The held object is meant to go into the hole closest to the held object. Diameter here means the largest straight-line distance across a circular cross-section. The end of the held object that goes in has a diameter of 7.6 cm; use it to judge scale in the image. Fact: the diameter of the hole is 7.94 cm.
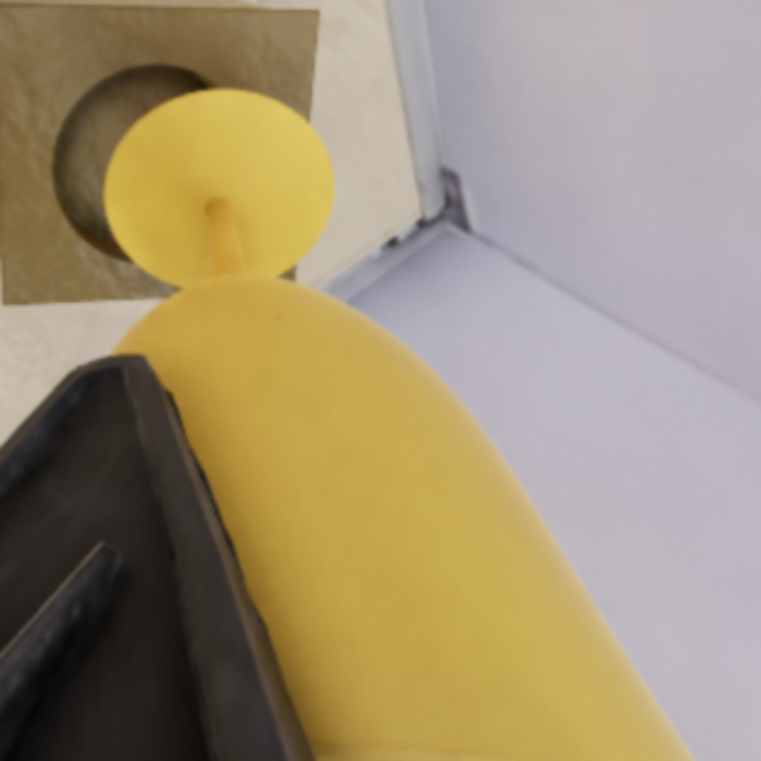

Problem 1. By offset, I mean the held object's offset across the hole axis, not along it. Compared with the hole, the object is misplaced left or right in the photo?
Right
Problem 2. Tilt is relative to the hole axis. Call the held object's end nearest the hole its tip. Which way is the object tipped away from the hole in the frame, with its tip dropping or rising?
rising
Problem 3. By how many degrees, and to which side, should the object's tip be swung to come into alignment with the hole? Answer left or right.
12 degrees, left
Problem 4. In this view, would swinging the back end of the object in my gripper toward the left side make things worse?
Yes
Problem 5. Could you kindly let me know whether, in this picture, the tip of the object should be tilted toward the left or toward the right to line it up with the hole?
The tip should be tilted toward the left.
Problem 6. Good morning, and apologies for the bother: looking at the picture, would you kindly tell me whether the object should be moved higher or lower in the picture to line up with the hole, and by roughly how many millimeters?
Higher, by 1.8 mm
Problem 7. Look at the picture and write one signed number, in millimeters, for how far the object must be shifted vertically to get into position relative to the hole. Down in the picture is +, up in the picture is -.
-1.8 mm
